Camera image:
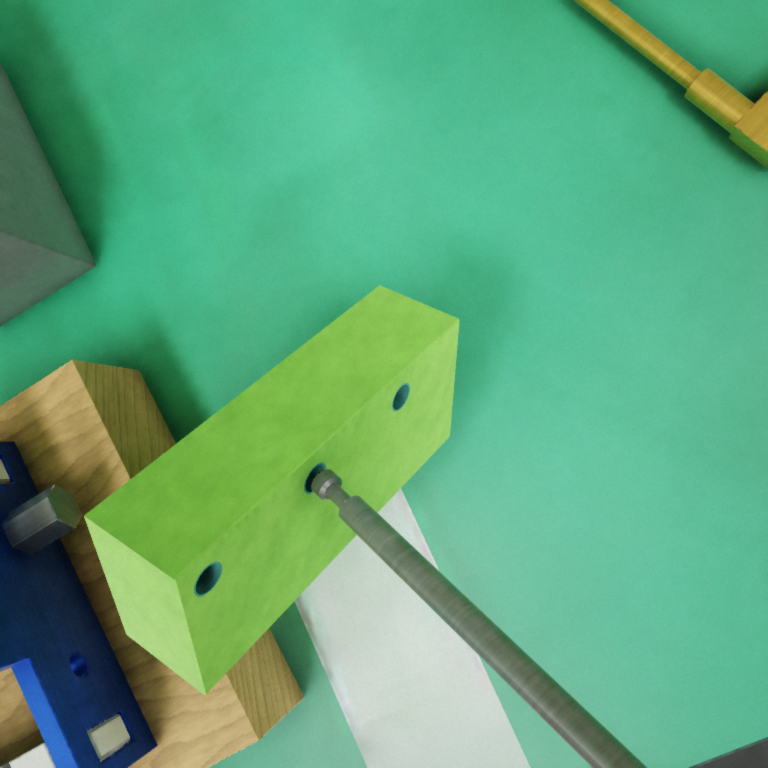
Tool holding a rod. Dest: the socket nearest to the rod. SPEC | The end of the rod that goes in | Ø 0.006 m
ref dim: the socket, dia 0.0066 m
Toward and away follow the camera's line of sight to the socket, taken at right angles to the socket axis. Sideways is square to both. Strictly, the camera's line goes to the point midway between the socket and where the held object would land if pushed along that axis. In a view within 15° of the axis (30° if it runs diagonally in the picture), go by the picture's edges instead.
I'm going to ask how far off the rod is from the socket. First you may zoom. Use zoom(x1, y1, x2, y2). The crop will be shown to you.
zoom(280, 360, 510, 590)
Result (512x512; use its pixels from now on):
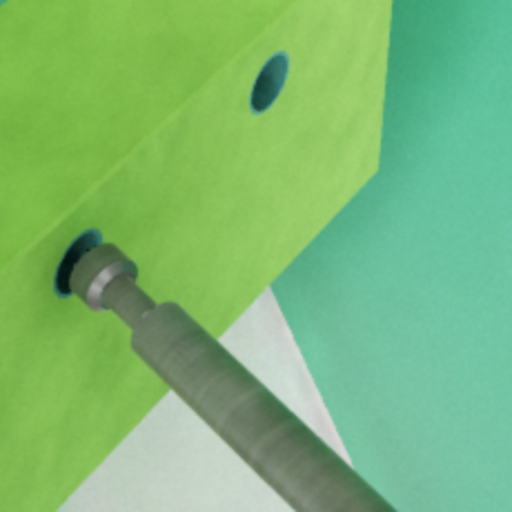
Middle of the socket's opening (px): x=78, y=263
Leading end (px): x=90, y=264
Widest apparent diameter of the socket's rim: 69 px
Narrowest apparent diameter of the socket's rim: 31 px
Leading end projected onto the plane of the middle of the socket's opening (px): x=73, y=255
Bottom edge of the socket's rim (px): x=61, y=293
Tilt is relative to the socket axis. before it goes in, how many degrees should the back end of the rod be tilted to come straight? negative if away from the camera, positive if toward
-8°
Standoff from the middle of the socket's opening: 0.20 cm
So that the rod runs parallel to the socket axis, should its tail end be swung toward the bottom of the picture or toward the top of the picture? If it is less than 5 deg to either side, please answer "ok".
Up
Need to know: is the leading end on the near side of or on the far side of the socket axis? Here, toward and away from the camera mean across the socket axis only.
Near side
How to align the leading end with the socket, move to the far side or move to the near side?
Far side
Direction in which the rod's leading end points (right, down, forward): [-0.64, -0.51, 0.58]
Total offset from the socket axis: 0.18 cm
